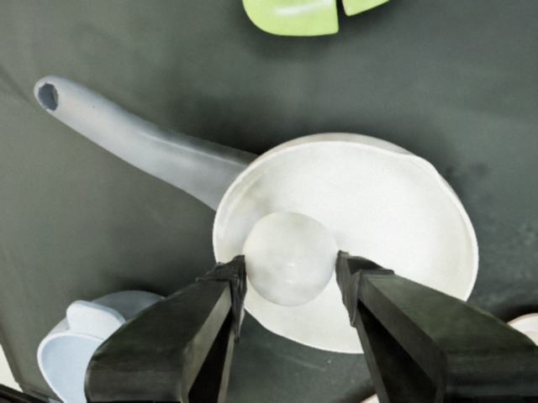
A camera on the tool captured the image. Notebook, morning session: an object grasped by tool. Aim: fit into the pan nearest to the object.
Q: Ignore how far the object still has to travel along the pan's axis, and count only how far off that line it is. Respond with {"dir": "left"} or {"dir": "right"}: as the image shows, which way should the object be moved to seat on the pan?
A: {"dir": "right"}
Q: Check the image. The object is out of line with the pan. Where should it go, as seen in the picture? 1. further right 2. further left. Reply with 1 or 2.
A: 1
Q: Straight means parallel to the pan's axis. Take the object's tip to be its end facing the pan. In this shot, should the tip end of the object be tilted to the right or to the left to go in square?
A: It should be tilted to the right.
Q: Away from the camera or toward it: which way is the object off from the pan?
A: toward
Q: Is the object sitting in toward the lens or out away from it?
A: in
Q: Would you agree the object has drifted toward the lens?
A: Yes
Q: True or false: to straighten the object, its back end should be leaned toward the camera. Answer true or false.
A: true
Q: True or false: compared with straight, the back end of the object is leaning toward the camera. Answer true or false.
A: false
